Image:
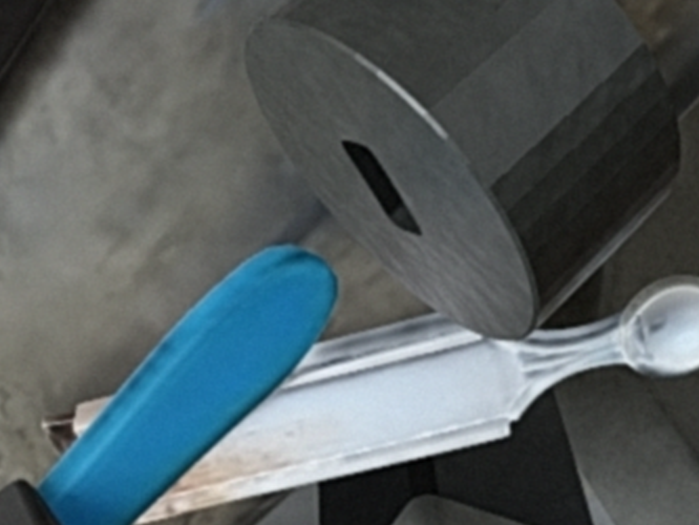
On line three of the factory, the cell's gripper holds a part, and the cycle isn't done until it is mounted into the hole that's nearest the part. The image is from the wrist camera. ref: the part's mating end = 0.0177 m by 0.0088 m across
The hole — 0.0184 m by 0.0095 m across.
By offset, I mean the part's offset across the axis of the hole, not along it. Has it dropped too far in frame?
Yes
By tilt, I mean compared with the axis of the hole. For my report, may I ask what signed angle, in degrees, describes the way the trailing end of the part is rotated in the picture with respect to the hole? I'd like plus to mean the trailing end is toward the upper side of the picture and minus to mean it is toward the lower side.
-4.9°
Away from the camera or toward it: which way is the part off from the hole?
away
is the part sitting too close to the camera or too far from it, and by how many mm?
too far from the camera, 8.7 mm
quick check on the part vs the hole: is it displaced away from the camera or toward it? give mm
away from the camera, 8.7 mm
